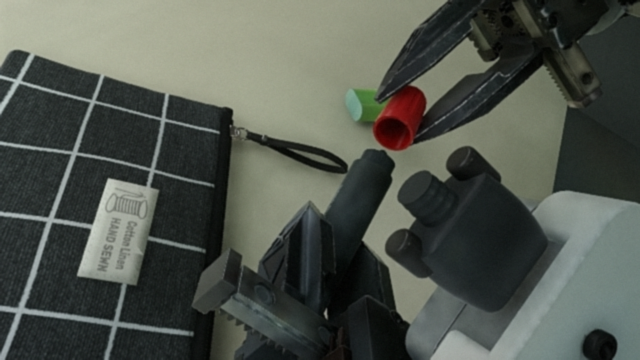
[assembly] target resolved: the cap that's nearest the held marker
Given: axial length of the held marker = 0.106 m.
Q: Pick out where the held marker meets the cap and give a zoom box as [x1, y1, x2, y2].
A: [270, 90, 480, 300]
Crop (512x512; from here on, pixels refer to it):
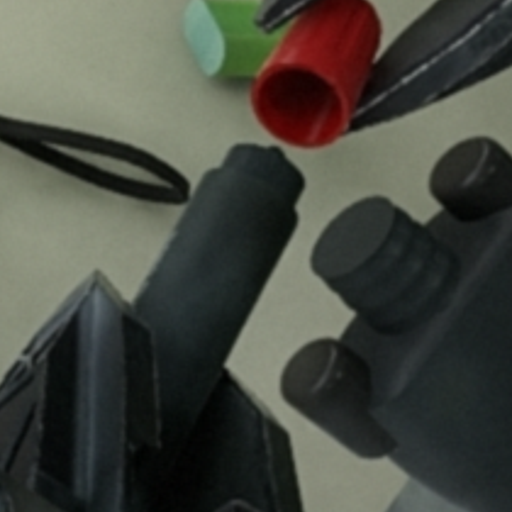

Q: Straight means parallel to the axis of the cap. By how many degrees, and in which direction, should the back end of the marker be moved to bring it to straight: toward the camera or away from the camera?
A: 20°, toward the camera

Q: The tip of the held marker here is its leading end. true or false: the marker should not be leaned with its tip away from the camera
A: false

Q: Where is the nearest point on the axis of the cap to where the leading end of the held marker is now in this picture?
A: (278, 145)

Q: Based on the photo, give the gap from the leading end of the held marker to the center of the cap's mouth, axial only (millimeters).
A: 13 mm

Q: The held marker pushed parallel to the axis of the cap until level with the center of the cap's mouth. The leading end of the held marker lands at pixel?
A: (298, 109)

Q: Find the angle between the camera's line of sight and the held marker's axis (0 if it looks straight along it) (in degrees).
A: 60 degrees

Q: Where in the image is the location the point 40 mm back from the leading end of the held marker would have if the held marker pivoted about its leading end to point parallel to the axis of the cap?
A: (201, 294)

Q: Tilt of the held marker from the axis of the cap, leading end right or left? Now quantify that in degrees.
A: Right, 1 degree

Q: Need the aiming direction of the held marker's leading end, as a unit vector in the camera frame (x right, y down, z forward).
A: [0.47, -0.79, 0.39]

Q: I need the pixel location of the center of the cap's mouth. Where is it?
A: (299, 106)

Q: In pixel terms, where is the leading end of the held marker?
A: (278, 148)
